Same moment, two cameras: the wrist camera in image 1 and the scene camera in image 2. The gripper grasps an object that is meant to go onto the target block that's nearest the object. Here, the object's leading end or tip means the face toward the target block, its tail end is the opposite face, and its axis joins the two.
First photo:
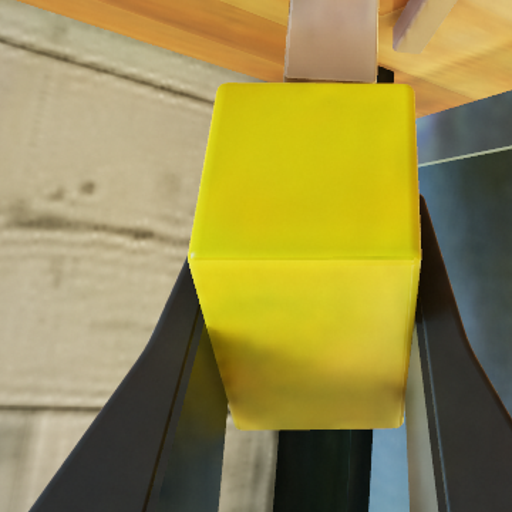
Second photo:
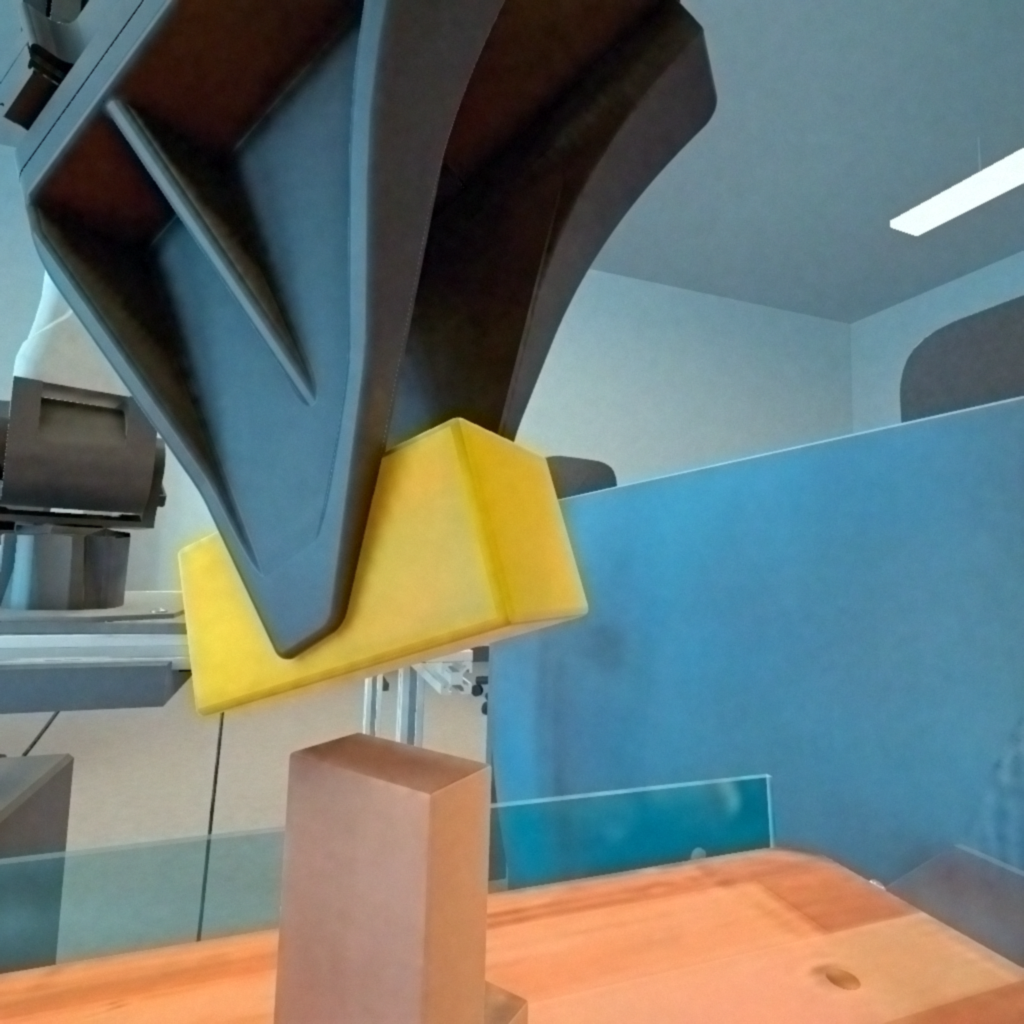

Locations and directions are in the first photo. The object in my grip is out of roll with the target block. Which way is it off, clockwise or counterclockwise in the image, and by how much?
Counterclockwise, by 4°.

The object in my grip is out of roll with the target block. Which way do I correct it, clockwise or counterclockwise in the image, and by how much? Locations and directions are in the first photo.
Clockwise, by 4°.

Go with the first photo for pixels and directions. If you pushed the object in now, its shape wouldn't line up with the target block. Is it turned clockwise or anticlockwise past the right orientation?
It's turned anticlockwise past it.

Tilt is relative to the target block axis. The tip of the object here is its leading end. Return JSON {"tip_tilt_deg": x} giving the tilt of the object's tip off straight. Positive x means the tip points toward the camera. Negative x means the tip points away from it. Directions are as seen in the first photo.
{"tip_tilt_deg": -19}

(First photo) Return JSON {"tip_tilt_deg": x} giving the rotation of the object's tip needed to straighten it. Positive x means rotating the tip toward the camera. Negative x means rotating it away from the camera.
{"tip_tilt_deg": 19}

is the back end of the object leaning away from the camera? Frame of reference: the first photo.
no
